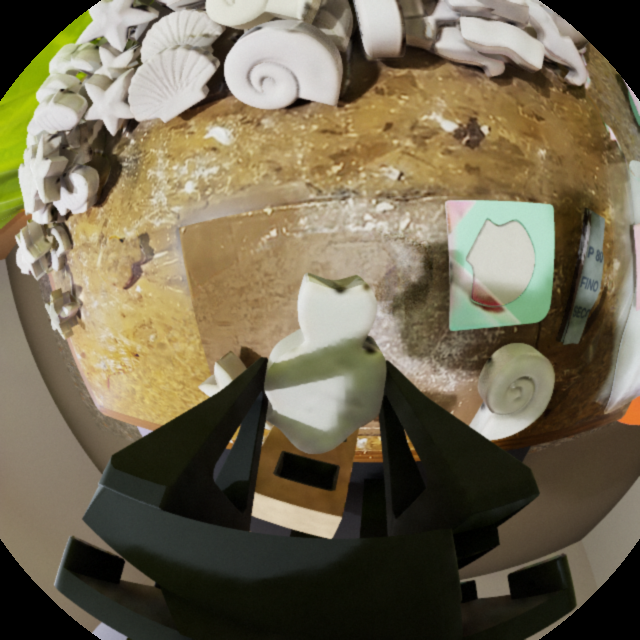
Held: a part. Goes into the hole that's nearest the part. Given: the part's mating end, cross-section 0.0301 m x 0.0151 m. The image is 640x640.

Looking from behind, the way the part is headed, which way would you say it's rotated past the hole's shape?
Counterclockwise.
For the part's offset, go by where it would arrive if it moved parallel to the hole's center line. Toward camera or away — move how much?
1.6 mm away from the camera.
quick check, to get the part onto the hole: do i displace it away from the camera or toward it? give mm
away from the camera, 1.6 mm
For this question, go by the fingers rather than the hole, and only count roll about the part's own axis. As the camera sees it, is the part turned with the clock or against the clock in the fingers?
against
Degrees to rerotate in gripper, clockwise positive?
+4°
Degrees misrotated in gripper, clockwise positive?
-4°
